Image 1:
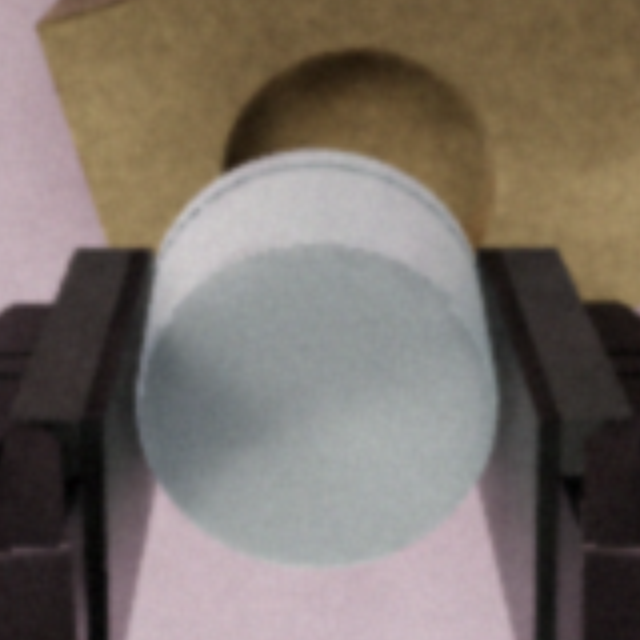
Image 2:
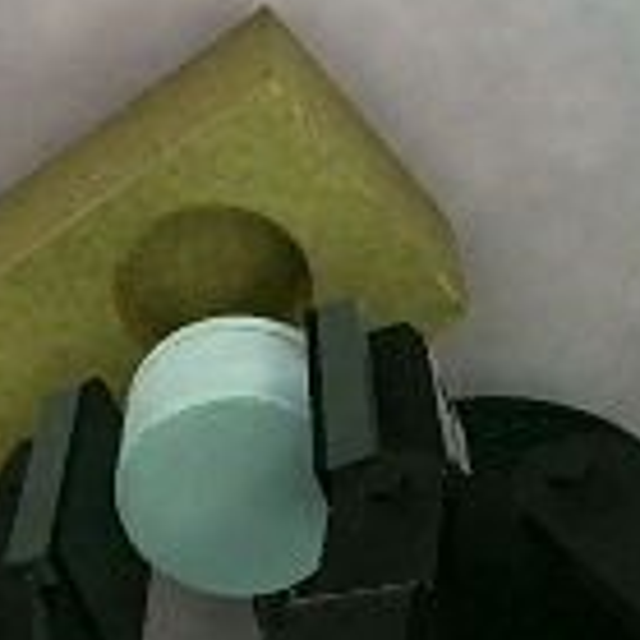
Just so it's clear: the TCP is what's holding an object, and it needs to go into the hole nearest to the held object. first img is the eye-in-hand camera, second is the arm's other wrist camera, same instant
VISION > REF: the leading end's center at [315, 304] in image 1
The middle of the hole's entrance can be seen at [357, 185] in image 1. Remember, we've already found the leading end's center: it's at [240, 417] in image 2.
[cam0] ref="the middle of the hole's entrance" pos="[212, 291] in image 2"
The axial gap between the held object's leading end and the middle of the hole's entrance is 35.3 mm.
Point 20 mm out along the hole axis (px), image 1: [363, 237]
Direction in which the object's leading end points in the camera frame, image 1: [0.01, -0.24, 0.97]
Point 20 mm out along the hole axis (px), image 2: [211, 369]
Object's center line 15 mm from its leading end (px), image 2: [235, 479]
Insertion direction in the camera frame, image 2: [0.02, -0.45, 0.90]
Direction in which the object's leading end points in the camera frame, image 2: [0.07, -0.33, 0.94]
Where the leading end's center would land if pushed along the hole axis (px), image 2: [238, 272]
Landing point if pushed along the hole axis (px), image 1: [314, 199]
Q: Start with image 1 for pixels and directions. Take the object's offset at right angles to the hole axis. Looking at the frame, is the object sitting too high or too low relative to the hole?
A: Too low
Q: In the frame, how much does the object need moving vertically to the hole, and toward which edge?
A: 1.6 mm, toward the top edge
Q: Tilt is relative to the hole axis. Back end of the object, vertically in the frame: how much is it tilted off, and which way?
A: 8°, down
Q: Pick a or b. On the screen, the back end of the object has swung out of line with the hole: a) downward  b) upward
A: a
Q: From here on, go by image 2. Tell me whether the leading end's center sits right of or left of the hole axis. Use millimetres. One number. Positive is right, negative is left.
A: +3.9
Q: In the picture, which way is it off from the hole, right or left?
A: right
